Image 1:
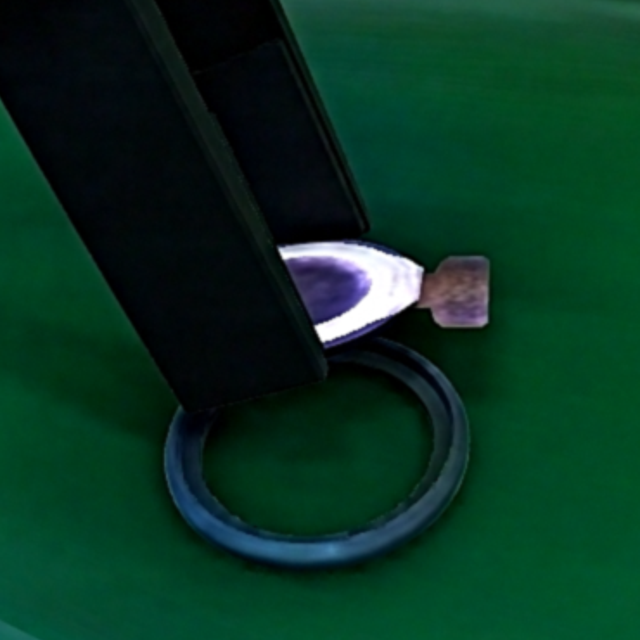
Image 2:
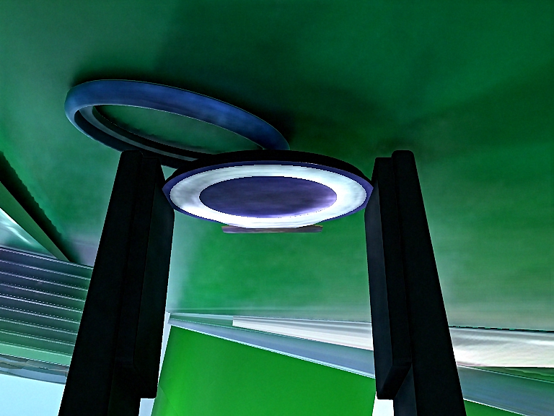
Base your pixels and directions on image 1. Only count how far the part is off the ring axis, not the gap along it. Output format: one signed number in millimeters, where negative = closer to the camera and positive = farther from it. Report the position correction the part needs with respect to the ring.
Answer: -21.8
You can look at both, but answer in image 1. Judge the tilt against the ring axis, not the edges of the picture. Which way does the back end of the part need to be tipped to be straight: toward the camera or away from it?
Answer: The back end needs to be tipped toward the camera.
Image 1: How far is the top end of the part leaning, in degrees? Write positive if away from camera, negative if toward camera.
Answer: +12.3°
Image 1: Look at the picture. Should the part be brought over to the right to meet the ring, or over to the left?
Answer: left
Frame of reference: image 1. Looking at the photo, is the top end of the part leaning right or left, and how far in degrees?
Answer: Left, 2.2°
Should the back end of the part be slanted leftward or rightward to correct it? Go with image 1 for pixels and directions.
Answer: It should be slanted rightward.
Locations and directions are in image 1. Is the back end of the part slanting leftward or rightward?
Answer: It slants leftward.
